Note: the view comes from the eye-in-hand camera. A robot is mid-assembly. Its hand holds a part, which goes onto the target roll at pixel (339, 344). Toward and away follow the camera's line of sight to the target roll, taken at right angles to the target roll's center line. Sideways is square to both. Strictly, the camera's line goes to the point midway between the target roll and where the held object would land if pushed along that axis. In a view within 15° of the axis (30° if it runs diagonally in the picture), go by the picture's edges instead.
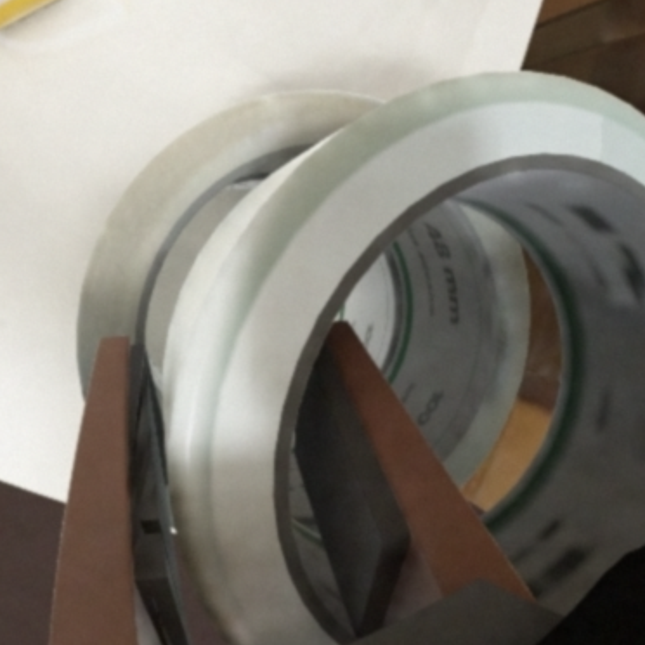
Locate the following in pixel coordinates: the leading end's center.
(419, 383)
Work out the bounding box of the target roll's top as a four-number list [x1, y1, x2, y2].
[76, 90, 532, 567]
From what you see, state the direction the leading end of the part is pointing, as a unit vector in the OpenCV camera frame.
[-0.36, -0.03, 0.93]
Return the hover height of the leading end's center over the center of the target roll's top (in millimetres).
8.8 mm
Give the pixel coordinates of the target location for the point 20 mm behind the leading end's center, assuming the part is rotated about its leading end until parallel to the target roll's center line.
(475, 409)
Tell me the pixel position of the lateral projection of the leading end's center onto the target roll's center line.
(356, 353)
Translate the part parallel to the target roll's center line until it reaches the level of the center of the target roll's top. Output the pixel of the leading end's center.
(399, 373)
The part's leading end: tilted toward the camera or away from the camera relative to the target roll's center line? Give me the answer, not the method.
Away
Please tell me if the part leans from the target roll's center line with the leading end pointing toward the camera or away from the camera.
Away
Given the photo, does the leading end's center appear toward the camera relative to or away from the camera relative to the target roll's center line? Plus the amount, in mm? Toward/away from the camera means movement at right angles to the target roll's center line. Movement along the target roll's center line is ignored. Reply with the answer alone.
Away, 16.6 mm
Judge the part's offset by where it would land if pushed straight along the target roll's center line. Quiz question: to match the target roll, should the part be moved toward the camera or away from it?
Toward it
